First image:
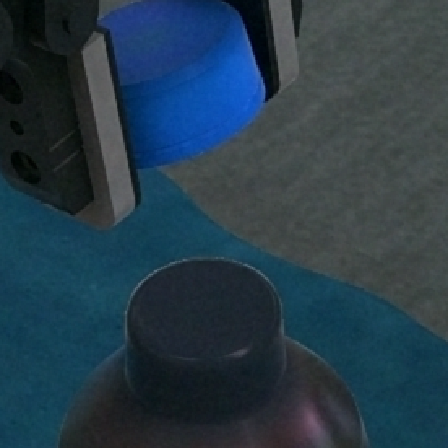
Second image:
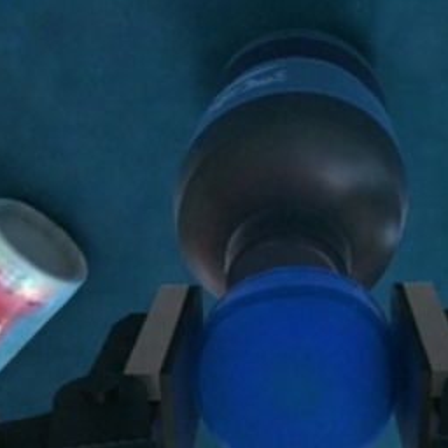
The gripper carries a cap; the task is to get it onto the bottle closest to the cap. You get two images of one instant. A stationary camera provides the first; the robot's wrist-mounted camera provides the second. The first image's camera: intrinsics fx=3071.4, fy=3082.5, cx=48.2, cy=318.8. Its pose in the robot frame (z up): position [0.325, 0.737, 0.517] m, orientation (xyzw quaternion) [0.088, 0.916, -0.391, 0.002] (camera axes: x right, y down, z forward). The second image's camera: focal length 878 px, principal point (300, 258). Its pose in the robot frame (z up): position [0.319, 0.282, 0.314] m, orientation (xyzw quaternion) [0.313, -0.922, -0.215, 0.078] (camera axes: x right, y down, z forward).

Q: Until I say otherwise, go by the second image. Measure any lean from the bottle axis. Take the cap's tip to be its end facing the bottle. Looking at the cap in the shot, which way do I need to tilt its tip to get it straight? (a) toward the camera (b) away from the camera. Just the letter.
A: a
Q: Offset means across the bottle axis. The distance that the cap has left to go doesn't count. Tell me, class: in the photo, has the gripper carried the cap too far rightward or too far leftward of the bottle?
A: It has carried it too far rightward.
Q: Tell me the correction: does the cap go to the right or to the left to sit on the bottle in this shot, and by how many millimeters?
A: To the left, 1.6 millimeters
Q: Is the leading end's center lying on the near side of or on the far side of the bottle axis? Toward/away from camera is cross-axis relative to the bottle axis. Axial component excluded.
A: near side
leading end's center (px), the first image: (165, 115)
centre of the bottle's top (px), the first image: (203, 306)
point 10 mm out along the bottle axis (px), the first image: (201, 264)
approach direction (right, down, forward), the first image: [0.07, 0.72, 0.69]
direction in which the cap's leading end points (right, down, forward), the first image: [0.28, 0.82, 0.50]
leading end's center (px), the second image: (296, 356)
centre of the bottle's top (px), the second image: (288, 292)
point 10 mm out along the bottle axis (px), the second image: (287, 315)
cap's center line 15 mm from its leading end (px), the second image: (297, 381)
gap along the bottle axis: 38.1 mm
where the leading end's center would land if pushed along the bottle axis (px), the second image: (295, 259)
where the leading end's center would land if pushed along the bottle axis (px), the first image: (175, 281)
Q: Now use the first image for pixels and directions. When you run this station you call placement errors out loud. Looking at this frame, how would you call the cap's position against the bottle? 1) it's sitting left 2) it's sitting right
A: 1
